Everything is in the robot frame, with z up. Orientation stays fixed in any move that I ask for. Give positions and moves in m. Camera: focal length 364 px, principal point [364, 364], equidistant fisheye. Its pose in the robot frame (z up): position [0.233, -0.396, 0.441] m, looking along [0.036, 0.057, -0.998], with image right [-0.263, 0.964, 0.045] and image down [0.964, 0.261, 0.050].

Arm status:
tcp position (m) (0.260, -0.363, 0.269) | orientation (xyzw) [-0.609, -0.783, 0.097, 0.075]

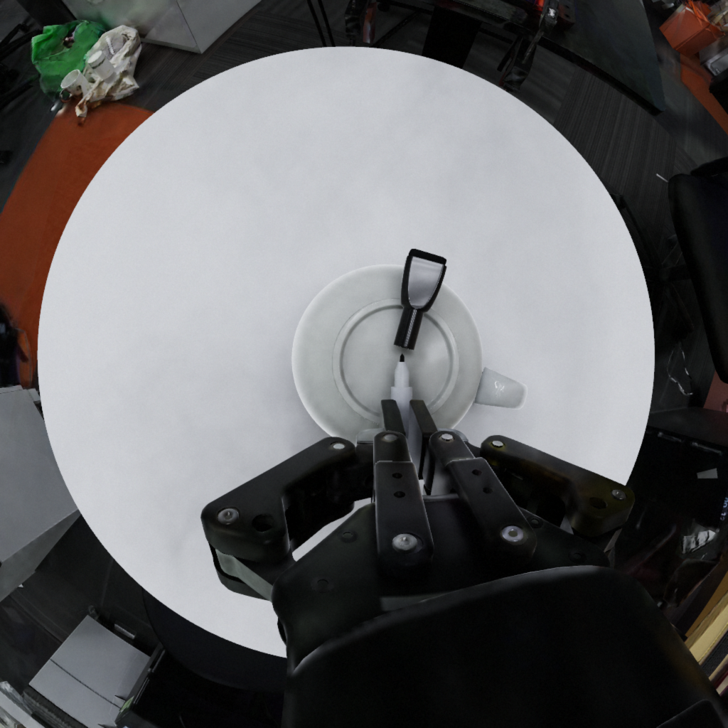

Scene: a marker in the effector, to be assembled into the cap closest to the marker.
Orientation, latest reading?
[-0.609, -0.783, 0.097, 0.075]
